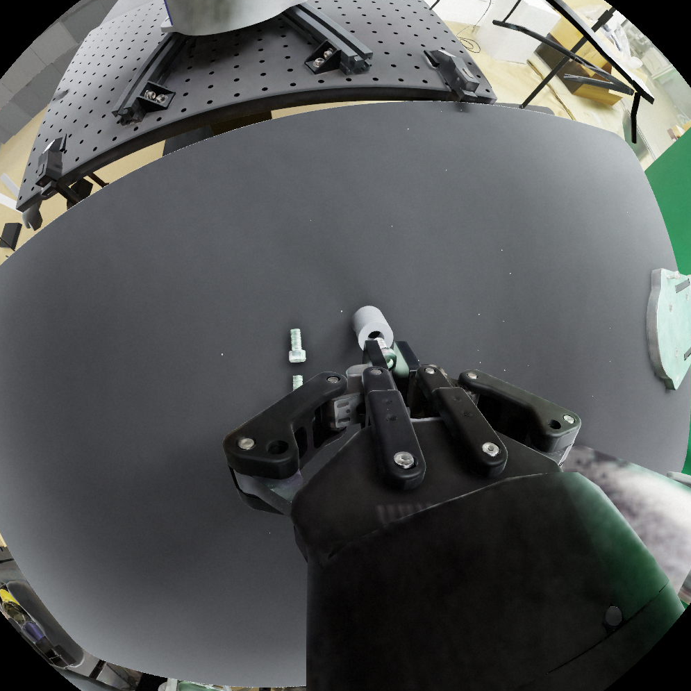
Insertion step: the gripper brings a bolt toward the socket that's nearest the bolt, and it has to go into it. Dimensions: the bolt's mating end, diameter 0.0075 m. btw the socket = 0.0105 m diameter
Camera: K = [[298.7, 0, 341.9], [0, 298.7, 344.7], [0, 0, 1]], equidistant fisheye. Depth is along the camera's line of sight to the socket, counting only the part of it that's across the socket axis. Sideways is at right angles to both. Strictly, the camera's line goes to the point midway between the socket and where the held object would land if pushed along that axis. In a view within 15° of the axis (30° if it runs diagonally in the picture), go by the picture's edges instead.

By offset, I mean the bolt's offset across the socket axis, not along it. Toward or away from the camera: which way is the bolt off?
Away from the camera

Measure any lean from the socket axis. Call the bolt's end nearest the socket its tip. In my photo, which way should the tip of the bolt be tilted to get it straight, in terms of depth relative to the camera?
Away from the camera
